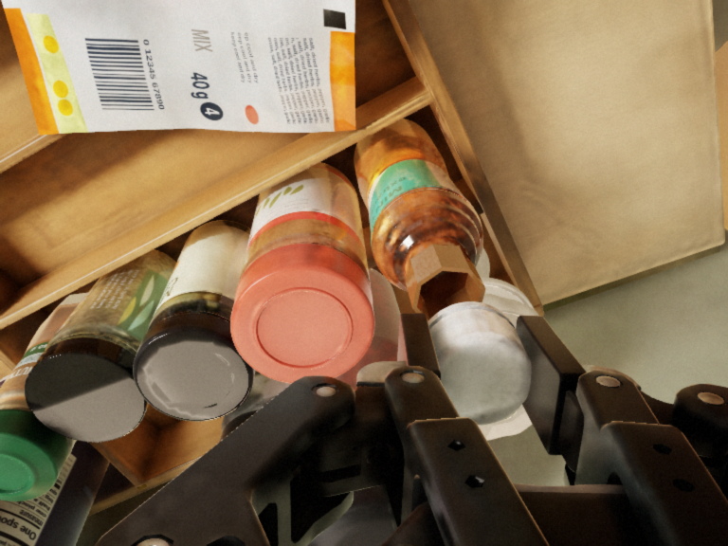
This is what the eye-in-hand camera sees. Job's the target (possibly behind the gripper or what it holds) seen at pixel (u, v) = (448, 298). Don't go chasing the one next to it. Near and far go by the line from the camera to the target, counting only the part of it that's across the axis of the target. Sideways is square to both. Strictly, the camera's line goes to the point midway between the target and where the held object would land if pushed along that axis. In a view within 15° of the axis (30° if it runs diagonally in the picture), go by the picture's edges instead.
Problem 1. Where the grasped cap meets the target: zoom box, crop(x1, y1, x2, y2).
crop(360, 210, 610, 460)
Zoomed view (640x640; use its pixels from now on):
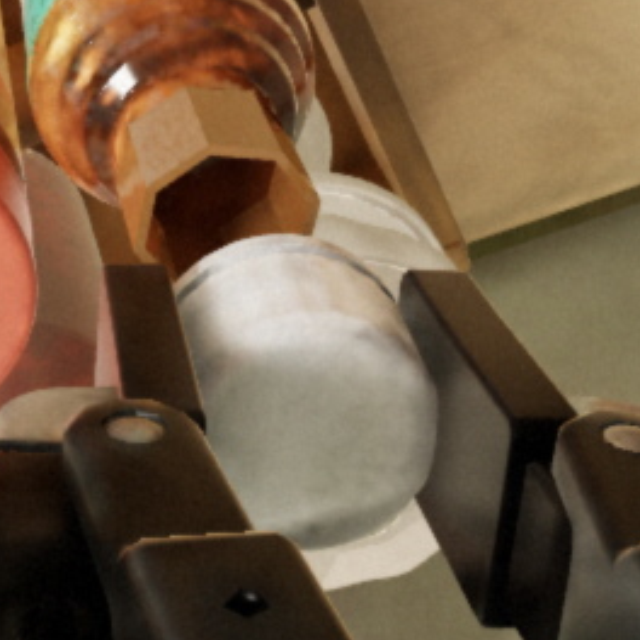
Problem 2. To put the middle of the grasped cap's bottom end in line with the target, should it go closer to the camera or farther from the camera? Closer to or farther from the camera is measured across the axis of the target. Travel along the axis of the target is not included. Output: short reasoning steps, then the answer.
Leading end at (274, 354), target at (226, 226)
Gap along the axis ≈ 22.7 mm
Pushed straight on, it lands at (234, 248)
Its miss has a component of 23.4 px farther from the camera
Scale that way ≈ 6.57 px/mm
Offset = 23.4 / 6.57 = 3.6 mm
Answer: closer
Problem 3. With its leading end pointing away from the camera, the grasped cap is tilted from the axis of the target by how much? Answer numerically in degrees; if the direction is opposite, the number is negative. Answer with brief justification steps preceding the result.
If it were straight, the grasped cap would be seen about 39° from end-on
It's seen about 27° from end-on
Its tail end leans 39 - 27 = 12° closer to the camera, so its leading end points farther from the camera
Answer: 12
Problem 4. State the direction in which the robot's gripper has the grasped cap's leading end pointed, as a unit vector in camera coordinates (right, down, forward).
[0.00, -0.31, 0.95]
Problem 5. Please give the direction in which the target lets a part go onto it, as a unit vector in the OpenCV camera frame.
[-0.07, -0.48, 0.87]
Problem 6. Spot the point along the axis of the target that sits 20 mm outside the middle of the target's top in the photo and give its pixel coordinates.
(261, 316)
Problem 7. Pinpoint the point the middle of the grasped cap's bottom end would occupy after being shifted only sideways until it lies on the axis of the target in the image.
(266, 330)
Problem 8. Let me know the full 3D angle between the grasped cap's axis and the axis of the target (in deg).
12°
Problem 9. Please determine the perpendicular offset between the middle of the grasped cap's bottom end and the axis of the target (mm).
3.6 mm
